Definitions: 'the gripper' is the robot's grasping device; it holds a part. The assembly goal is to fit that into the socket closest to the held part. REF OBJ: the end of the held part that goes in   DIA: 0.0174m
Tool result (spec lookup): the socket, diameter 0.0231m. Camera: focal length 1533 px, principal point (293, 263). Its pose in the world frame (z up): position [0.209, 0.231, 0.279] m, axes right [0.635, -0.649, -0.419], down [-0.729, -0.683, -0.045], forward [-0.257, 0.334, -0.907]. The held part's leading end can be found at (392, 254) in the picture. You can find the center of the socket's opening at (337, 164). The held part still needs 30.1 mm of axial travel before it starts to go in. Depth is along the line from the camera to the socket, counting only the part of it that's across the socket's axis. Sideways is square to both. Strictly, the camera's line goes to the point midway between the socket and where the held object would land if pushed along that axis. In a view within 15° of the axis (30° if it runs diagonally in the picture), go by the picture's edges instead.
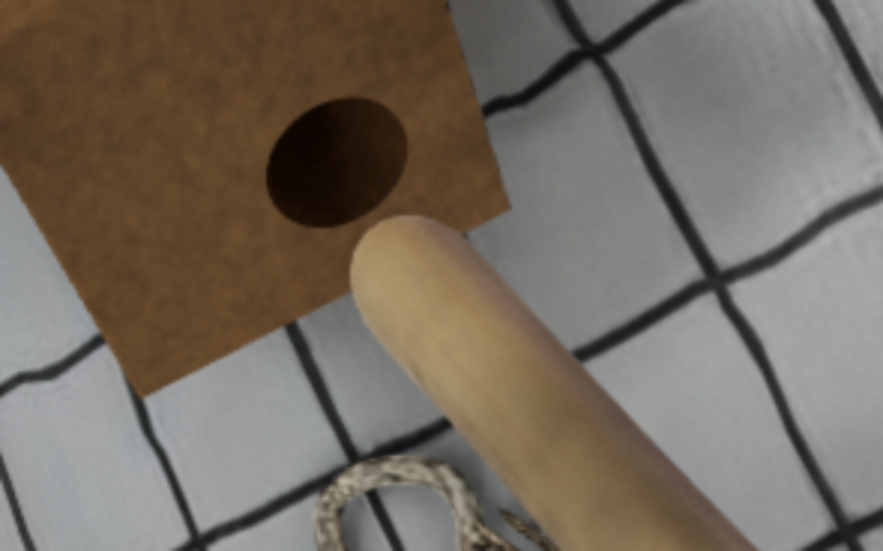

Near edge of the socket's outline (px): (302, 113)
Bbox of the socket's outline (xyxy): [266, 97, 407, 227]
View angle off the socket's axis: 38.4 degrees
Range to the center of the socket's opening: 23.5 cm
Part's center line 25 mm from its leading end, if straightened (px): (469, 367)
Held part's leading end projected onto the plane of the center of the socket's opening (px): (315, 143)

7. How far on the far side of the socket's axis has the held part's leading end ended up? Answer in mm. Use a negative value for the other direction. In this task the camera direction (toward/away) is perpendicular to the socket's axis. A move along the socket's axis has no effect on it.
-6

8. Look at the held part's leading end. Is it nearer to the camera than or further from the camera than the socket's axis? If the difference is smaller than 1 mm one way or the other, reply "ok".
Nearer

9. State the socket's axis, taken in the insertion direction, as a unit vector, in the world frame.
[0.00, 0.85, -0.52]

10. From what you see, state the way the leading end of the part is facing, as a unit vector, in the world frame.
[-0.08, 0.86, -0.51]

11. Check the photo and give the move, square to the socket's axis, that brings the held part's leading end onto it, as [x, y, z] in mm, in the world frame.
[-0.8, -3.0, -4.9]

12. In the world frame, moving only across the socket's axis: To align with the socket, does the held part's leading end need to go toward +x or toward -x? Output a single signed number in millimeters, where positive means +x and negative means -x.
-1

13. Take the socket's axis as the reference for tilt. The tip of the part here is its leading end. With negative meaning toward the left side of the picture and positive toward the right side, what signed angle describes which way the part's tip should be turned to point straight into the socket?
+4.7°

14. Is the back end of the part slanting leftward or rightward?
It slants rightward.
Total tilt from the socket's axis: 4.7 degrees
